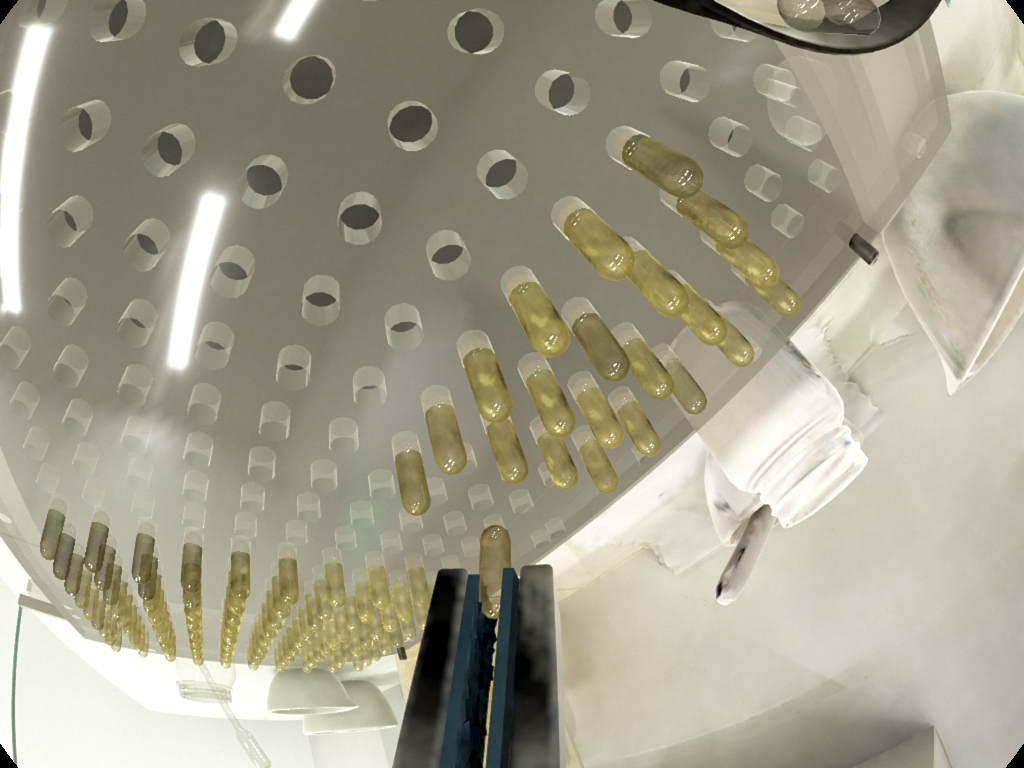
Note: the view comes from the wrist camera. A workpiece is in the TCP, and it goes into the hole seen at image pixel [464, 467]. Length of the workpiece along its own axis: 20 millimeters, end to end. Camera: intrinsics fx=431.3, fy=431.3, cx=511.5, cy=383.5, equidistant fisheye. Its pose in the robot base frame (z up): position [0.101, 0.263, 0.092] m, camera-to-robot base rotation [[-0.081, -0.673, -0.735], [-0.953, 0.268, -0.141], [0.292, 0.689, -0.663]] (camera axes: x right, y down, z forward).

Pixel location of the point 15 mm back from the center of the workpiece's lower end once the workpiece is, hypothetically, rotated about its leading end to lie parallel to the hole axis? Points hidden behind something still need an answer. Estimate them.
(517, 593)
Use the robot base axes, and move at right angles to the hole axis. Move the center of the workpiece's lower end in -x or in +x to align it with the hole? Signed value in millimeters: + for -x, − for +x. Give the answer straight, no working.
7.9
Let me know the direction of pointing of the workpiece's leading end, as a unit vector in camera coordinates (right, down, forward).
[-0.02, -0.71, 0.71]
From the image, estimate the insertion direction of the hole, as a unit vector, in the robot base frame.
[0.00, 0.00, -1.00]
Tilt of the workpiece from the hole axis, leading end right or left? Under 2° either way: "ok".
Right
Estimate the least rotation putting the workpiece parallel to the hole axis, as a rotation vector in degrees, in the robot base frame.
[16, -3, 0]
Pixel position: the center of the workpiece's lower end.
(495, 526)
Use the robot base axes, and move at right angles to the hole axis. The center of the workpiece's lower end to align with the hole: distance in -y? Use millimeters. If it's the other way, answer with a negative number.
-2.8
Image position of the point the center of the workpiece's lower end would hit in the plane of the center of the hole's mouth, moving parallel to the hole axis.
(470, 446)
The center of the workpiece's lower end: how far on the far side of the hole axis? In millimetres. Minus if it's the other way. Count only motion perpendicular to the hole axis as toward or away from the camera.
-7.9
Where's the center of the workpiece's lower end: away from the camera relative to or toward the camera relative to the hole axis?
Toward
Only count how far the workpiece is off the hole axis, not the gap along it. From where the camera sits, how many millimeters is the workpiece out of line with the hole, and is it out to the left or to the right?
2.8 mm, to the right
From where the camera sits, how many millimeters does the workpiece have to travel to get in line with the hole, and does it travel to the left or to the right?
2.8 mm, to the left
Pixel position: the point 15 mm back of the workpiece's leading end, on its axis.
(495, 596)
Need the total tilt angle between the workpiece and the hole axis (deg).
16°
